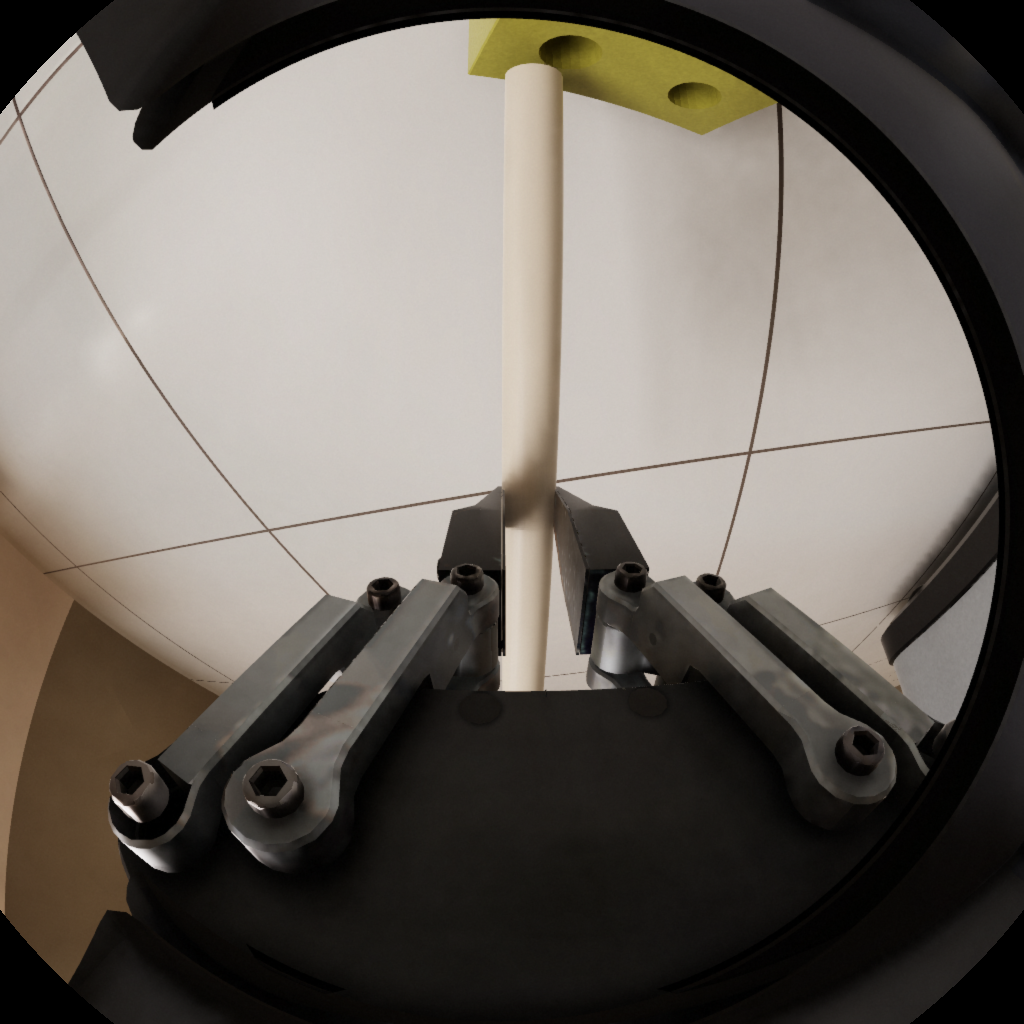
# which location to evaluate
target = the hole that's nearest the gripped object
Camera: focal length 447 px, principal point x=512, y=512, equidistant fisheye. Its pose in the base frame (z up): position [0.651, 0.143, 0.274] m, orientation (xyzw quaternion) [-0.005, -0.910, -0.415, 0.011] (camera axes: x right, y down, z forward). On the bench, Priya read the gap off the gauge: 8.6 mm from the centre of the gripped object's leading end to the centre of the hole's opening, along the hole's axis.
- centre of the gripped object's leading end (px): x=533, y=77
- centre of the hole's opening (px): x=570, y=52
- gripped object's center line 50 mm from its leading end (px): x=533, y=231
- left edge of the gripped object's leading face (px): x=504, y=77
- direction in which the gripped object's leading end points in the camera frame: [0.01, -0.92, -0.40]
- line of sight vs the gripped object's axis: 58 degrees
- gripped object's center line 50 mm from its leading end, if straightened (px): x=538, y=228
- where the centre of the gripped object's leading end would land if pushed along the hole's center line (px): x=532, y=56
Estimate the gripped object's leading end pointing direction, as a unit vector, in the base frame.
[-0.02, -0.90, -0.43]
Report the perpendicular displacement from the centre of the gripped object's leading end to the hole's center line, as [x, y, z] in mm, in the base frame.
[-10.2, -1.3, 2.3]
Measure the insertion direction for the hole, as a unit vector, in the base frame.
[0.00, -0.87, -0.50]
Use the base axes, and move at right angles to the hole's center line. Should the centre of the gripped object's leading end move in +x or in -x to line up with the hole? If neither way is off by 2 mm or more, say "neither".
-x
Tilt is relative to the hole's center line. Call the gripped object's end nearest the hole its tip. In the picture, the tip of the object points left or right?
right
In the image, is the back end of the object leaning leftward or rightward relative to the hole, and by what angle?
Leftward, 2°
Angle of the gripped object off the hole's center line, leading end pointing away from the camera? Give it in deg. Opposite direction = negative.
-4
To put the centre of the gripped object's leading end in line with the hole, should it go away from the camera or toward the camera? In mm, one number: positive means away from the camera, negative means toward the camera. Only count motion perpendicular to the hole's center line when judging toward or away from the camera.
-1
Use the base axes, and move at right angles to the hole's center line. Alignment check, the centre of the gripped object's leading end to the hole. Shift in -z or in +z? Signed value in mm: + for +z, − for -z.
2
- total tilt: 4 degrees
